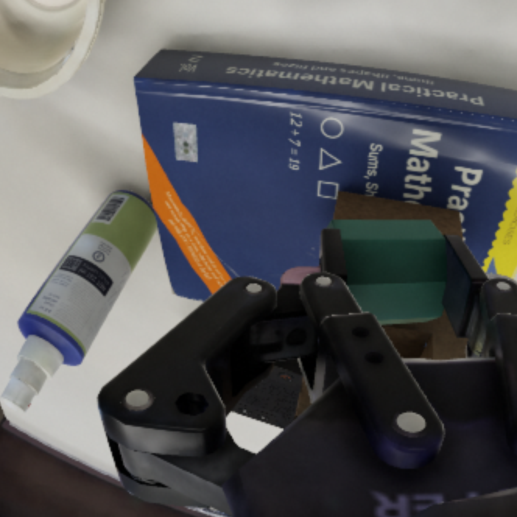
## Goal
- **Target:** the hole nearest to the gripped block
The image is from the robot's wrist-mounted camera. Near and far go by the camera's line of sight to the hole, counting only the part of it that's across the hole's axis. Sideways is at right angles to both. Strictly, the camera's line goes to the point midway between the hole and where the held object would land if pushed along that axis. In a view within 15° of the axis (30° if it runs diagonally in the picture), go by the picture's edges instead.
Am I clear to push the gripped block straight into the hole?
Not yet. Swing the gripped block's tail end 6° right and 15° closer to the camera, pivoting on its leading end. Twist it 15° clockwise, as seen from its tail end. Move the gripped block 10.3 mm right and 15.2 mm closer to the camera. Then guide it straight in.
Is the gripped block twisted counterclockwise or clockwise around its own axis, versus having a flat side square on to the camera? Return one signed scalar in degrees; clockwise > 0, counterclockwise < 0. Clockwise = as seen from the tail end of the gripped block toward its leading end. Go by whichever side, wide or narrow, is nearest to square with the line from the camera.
-21
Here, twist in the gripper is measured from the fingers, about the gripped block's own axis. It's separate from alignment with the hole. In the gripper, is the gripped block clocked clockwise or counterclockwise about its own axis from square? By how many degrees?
counterclockwise, 8°
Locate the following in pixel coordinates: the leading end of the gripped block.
(373, 312)
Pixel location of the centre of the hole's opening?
(381, 365)
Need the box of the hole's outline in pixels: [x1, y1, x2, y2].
[322, 318, 432, 416]
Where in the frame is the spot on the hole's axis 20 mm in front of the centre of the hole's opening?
(393, 338)
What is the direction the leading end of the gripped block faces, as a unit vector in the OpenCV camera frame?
[-0.08, 0.93, 0.35]
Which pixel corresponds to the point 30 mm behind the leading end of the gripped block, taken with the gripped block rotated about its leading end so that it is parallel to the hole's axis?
(389, 262)
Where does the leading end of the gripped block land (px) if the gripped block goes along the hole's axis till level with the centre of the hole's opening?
(368, 329)
